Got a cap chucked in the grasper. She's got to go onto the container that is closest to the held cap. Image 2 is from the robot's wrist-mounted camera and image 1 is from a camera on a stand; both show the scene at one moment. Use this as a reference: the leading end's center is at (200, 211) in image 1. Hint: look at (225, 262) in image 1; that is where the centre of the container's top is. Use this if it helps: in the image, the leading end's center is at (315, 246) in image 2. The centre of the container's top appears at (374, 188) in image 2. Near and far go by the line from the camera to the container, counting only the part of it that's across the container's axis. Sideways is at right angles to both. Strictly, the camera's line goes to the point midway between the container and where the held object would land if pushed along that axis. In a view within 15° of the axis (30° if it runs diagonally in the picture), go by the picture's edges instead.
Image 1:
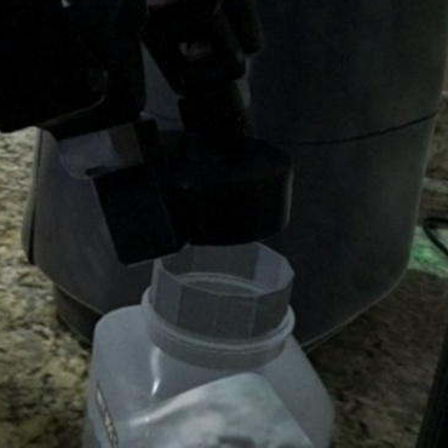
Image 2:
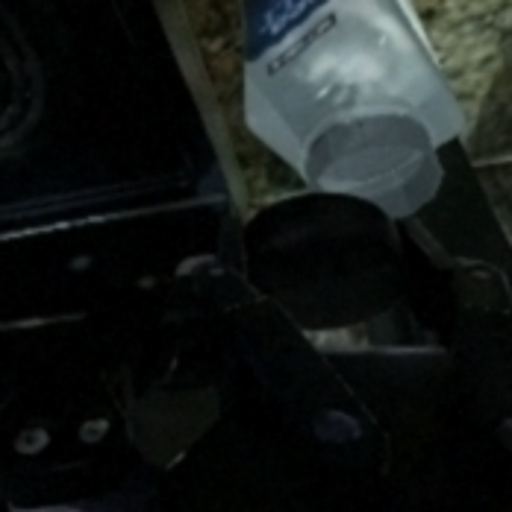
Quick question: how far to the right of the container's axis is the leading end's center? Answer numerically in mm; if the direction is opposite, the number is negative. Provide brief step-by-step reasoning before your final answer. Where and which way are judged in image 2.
Leading end at (315, 246), container at (374, 188)
Gap along the axis ≈ 27.5 mm
Pushed straight on, it lands at (306, 188)
Its miss has a component of 66.7 px to the left
Scale that way ≈ 2.67 px/mm
Offset = 66.7 / 2.67 = 25.0 mm
So: -25.0
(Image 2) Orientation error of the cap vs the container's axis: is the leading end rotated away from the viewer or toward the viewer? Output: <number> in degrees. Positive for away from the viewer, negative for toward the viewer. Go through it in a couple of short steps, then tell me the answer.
If it were straight, the cap would be seen about 56° from end-on
It's seen about 52° from end-on
Its rear end leans 56 - 52 = 4° toward the viewer, so its leading end points away from the viewer
So: 4
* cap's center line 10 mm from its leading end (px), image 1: (202, 181)
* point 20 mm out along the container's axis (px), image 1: (233, 210)
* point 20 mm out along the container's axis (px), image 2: (386, 230)
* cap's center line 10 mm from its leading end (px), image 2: (318, 269)
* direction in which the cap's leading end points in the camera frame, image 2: [0.05, -0.74, 0.68]
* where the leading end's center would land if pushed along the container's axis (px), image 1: (189, 289)
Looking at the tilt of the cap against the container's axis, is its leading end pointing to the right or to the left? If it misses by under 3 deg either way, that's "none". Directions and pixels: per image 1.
right
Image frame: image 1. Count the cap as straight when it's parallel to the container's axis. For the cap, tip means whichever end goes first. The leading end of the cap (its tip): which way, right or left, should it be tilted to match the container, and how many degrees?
Left, 4°
